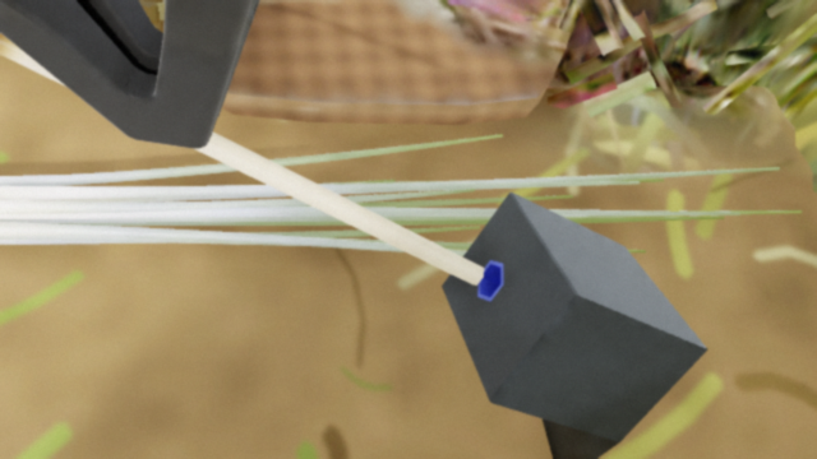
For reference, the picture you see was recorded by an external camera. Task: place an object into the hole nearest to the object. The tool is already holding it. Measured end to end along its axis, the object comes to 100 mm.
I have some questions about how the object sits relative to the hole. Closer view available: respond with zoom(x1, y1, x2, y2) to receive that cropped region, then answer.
zoom(350, 180, 530, 360)
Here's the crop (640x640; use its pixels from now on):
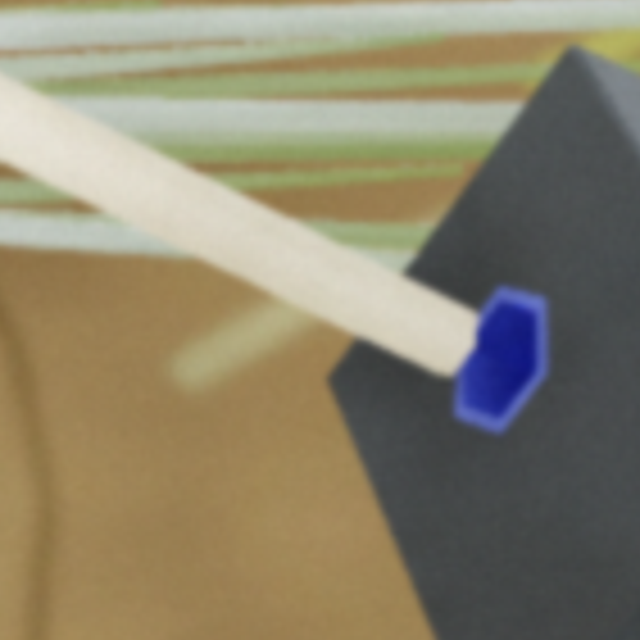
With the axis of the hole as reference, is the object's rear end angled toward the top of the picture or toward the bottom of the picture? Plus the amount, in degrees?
4° up
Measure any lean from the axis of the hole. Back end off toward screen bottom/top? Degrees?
Toward screen top, 4°
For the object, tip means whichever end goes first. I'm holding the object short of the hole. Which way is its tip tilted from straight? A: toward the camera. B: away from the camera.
A
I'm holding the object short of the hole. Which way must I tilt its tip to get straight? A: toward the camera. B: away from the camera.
B
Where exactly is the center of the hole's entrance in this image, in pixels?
(500, 358)
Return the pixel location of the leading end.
(455, 342)
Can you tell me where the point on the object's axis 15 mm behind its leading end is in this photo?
(253, 242)
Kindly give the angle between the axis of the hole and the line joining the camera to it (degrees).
56
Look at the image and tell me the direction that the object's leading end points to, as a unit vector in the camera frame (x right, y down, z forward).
[0.83, 0.41, 0.38]
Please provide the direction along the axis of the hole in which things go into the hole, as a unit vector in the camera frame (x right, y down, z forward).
[0.83, 0.34, 0.45]
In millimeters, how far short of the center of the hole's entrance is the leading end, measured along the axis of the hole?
3 mm
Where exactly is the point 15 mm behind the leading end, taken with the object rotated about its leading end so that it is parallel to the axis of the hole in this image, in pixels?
(253, 261)
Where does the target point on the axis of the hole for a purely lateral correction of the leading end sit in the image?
(456, 340)
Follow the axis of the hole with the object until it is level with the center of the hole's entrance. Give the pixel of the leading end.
(499, 360)
